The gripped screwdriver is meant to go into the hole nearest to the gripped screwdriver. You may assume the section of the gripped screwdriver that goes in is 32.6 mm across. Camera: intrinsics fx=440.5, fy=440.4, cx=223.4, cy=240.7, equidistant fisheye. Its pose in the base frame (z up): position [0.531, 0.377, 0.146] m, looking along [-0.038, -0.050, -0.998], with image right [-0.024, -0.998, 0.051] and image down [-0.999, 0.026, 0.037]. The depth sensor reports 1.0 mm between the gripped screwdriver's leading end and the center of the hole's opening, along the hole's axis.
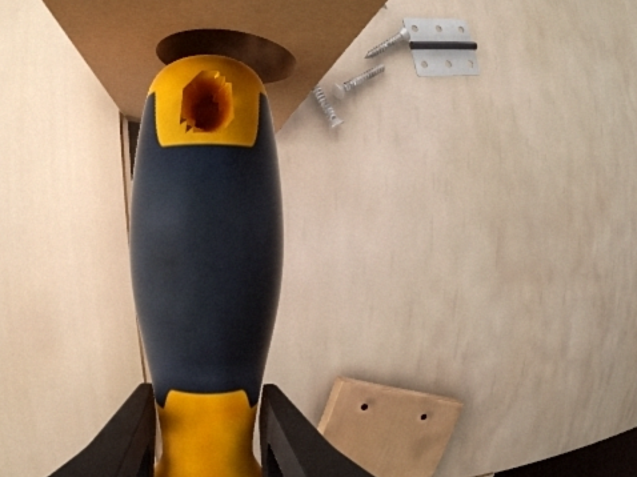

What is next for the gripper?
Tilt the gripped screwdriver's back end 7° left, pivoting on its leading end. Shift the gripped screwdriver 4 mm right. Then push it straight in.

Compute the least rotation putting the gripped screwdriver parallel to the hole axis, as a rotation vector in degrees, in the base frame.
[0, 0, -7]

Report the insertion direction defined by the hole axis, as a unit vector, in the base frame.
[0.99, -0.14, 0.00]

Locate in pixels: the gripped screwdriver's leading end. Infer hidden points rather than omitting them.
x=207, y=62

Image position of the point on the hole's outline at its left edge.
x=153, y=52

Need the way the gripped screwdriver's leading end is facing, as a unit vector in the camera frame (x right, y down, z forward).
[0.00, -1.00, -0.03]

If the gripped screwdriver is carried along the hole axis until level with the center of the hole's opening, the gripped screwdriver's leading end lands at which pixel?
x=208, y=58

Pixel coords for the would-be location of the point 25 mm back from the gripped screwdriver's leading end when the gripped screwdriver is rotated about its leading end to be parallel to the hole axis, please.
x=193, y=166

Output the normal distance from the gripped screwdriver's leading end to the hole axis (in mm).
4
